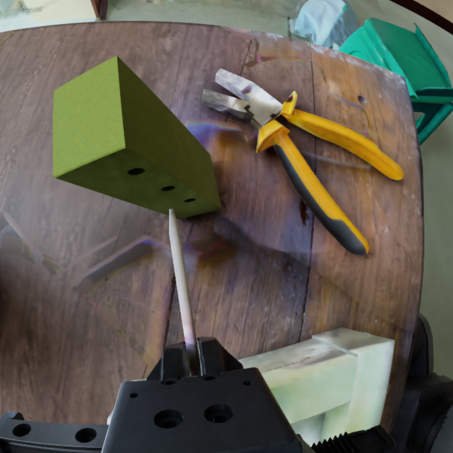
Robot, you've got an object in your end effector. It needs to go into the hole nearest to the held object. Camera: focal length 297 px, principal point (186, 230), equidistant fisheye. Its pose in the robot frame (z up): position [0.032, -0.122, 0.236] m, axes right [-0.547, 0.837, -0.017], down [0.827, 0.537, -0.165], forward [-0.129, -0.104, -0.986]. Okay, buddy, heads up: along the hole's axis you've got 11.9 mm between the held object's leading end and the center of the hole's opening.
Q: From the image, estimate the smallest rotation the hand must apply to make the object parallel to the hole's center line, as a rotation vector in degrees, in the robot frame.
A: [-3, 3, 1]

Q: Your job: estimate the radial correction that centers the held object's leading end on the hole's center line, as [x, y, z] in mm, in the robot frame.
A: [-0.1, 0.1, -1.6]

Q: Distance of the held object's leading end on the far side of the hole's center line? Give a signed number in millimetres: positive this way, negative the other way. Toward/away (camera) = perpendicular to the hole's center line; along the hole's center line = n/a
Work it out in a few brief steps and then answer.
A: Leading end at (171, 209), hole at (168, 188)
Gap along the axis ≈ 11.9 mm
Pushed straight in, it lands at (167, 187)
Its miss has a component of 0.9 px to the near side
Scale that way ≈ 0.59 px/mm
Offset = 0.9 / 0.59 = 1.5 mm
Final answer: -1.5

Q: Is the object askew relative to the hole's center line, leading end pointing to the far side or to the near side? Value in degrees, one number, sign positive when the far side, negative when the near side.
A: +4

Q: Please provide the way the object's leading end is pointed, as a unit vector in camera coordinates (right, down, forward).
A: [-0.16, -0.96, 0.24]

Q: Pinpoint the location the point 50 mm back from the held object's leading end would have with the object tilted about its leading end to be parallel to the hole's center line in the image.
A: (187, 305)
